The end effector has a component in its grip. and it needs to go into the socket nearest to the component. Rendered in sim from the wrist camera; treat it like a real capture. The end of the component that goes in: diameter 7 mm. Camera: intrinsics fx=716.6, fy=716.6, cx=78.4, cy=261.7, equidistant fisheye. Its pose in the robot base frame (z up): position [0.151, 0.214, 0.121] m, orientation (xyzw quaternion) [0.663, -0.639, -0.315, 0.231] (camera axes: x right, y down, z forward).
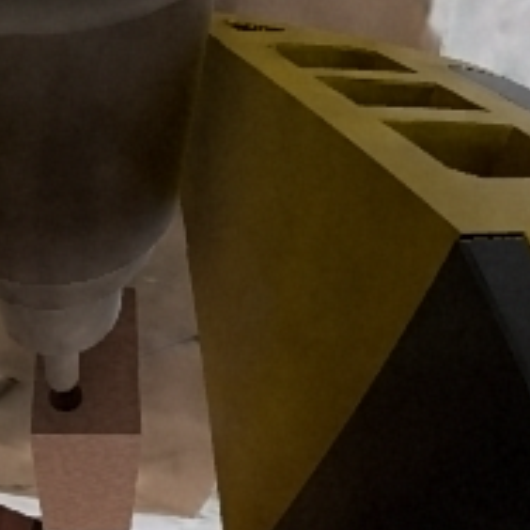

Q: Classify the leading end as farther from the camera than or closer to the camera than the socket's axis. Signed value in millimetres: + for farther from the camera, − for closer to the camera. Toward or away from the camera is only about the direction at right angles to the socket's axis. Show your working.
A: Leading end at (62, 377), socket at (65, 396)
Gap along the axis ≈ 5.2 mm
Pushed straight in, it lands at (63, 390)
Its miss has a component of 5.8 px farther from the camera
Scale that way ≈ 3.81 px/mm
Offset = 5.8 / 3.81 = 1.5 mm
Final answer: 1.5

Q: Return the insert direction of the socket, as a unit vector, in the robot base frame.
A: [-1.00, 0.00, 0.00]

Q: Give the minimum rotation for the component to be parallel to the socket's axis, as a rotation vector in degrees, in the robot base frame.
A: [0, 11, 2]

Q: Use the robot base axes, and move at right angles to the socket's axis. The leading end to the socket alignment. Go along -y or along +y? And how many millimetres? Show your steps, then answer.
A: Move right ≈ 0.5 mm, along [0.00, -0.98, -0.18]
Move farther from the camera ≈ -1.5 mm, along [0.00, 0.18, -0.98]
y: 0.5 × -0.98 + -1.5 × 0.18 = -0.8 mm
Final answer: -y, 0.8 mm

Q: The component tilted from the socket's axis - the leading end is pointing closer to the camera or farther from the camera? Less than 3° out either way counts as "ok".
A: farther

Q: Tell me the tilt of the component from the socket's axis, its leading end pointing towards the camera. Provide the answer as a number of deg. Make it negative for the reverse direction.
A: -11

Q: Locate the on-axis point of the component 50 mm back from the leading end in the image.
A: (54, 241)

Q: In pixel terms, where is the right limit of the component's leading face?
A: (78, 376)

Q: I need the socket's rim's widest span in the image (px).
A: 36 px

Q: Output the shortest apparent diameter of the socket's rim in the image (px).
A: 30 px

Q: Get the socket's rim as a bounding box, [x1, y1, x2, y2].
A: [47, 382, 83, 411]

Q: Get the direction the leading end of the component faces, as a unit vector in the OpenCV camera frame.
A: [0.00, 0.55, 0.84]

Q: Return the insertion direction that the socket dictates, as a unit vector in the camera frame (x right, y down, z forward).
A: [0.01, 0.70, 0.71]

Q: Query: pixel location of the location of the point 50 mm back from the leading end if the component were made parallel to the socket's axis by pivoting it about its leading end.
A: (52, 194)

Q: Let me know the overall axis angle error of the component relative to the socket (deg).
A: 11°
